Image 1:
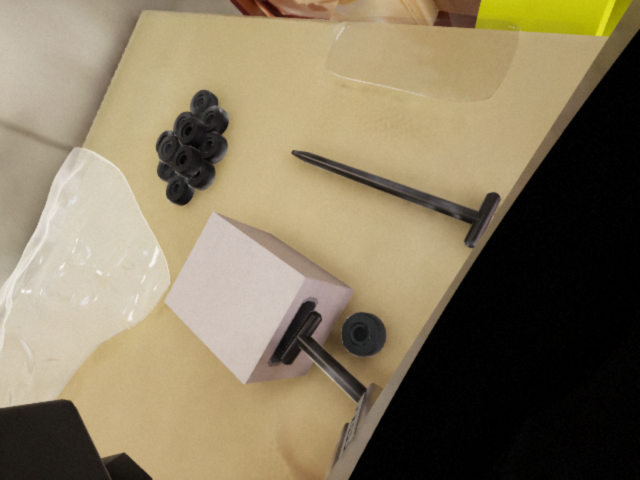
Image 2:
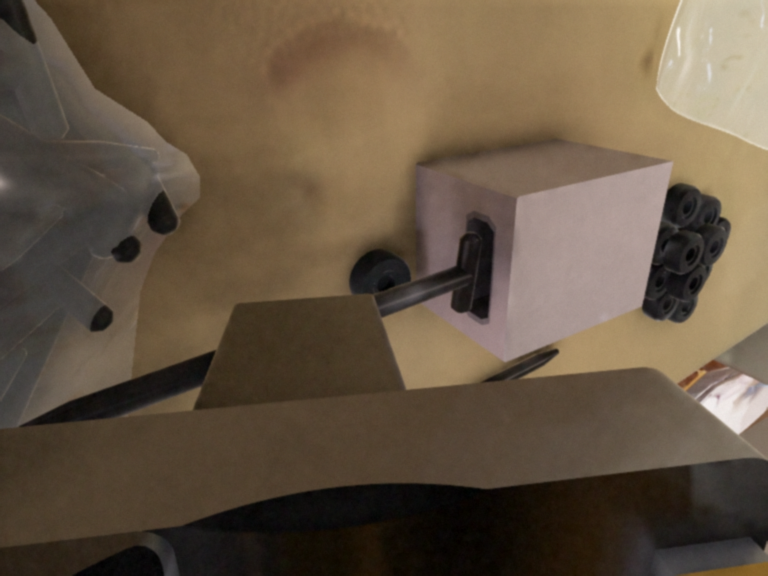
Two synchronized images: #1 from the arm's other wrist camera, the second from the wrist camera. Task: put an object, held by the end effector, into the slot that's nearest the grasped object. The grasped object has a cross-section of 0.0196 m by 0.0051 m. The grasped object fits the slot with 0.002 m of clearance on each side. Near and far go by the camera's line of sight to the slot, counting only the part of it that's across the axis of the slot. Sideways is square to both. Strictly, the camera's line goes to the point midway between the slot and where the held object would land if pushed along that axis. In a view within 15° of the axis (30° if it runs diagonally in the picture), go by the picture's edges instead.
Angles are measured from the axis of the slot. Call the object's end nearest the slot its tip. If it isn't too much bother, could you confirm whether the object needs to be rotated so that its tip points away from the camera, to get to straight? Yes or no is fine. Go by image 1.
No
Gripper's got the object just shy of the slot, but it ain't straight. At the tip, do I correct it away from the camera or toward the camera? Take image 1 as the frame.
Toward
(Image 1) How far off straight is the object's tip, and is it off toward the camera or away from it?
6°, away from the camera
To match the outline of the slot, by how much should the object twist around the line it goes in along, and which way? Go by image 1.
Anticlockwise, 6°.
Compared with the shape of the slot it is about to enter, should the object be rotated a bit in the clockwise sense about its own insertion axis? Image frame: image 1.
No
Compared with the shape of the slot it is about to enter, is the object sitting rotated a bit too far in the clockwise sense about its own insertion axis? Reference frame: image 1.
Yes
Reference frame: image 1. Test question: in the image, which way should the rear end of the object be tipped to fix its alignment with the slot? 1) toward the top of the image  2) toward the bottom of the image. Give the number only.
1
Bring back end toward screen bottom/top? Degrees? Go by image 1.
Toward screen top, 3°
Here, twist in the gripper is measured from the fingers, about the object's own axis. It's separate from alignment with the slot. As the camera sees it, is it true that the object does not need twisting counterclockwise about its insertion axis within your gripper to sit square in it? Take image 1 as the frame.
No
